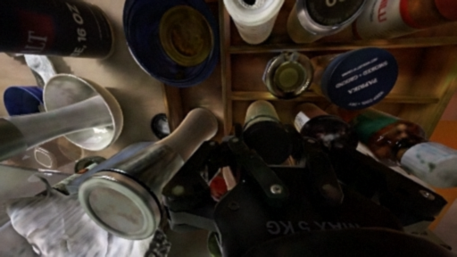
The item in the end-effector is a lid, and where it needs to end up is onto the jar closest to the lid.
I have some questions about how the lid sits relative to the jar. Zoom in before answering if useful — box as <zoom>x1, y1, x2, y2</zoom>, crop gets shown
<zoom>210, 90, 310, 190</zoom>
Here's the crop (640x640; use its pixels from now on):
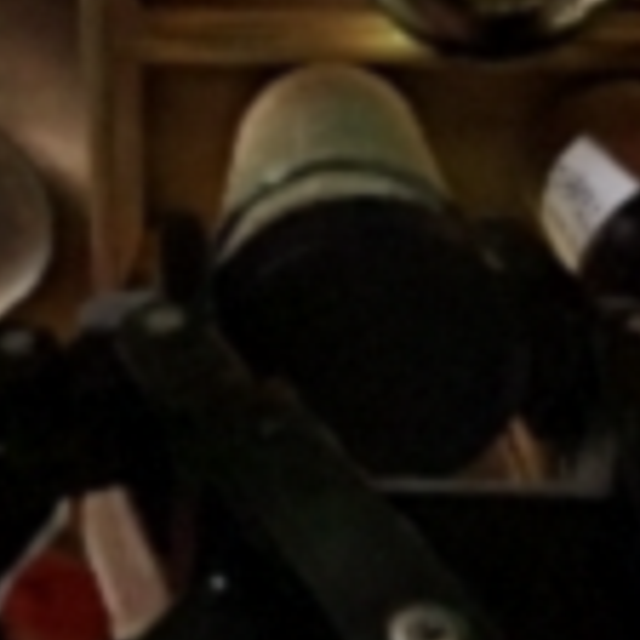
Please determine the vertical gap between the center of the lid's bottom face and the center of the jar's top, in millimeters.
8.1
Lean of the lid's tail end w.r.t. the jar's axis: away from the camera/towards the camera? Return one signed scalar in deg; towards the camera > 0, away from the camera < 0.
-7
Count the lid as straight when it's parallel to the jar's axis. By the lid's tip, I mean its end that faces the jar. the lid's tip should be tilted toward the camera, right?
no
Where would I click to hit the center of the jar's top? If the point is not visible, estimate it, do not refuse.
(342, 312)
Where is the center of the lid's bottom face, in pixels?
(348, 336)
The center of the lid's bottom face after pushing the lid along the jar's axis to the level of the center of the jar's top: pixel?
(346, 314)
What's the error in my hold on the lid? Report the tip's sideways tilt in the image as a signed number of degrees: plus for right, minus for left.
-8°
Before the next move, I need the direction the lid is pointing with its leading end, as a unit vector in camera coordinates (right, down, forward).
[0.01, -0.46, 0.89]
